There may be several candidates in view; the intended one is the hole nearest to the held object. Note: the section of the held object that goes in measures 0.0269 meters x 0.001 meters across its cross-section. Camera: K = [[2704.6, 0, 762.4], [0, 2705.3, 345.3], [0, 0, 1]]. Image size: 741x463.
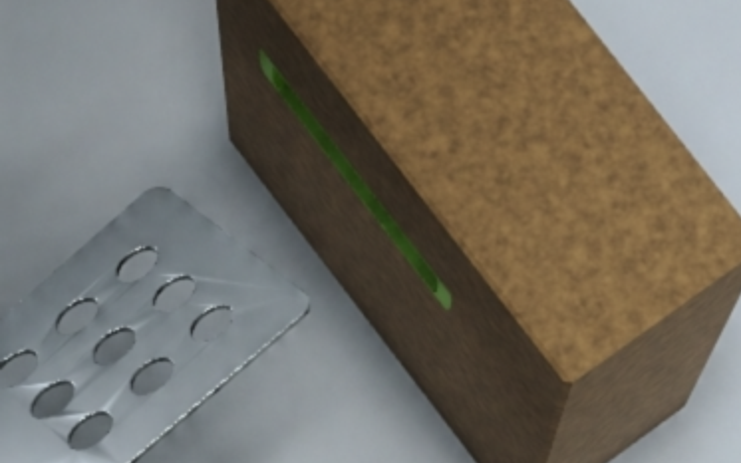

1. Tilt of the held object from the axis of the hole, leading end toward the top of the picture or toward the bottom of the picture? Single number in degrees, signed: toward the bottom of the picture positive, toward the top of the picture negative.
-6
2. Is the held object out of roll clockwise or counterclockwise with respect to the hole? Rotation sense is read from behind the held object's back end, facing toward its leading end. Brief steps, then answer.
Across its leading end, its midline runs from (162, 182) to (316, 302)
Matched to the hole, that would run from (157, 161) to (318, 321)
So it's rolled about 21° counterclockwise
So: Counterclockwise
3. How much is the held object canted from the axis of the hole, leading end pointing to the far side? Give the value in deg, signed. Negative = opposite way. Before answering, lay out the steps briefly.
If it were straight, the held object would be seen about 81° from end-on
It's seen about 74° from end-on
Its back end leans 81 - 74 = 7° to the near side, so its leading end points to the far side
So: 7
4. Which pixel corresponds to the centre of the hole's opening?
(354, 180)
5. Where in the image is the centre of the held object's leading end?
(238, 241)
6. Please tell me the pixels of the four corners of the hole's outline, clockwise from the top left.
(272, 64), (438, 280), (436, 295), (273, 83)
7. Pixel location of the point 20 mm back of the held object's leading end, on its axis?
(104, 354)
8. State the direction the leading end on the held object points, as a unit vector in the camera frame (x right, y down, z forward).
[0.66, -0.64, 0.39]
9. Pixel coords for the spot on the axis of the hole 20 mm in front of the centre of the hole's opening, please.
(209, 276)
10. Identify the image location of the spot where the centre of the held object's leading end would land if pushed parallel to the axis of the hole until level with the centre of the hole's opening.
(346, 169)
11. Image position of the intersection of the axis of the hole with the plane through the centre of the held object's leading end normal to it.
(246, 252)
